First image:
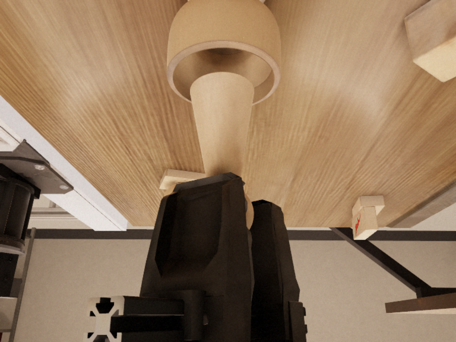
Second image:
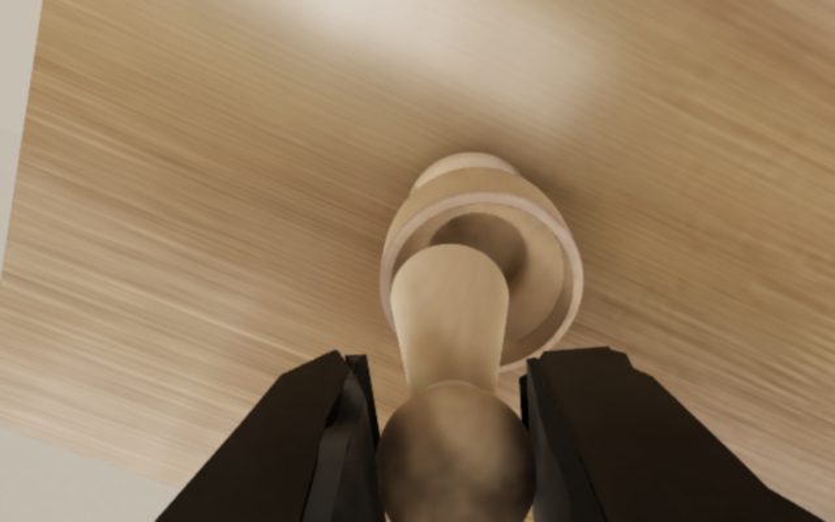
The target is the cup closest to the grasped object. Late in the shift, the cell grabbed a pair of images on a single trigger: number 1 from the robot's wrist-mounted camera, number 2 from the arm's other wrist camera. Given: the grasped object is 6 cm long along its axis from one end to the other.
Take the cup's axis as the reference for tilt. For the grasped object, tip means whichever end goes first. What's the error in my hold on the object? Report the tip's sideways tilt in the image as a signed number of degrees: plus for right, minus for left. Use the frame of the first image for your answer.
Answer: -2°

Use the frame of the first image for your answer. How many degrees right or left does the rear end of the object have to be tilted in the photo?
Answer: 2° left.

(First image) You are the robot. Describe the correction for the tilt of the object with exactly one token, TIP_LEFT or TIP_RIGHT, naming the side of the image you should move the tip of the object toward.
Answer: TIP_RIGHT

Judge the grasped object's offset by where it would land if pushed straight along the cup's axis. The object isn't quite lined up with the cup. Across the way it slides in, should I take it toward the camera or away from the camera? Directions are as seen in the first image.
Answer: away
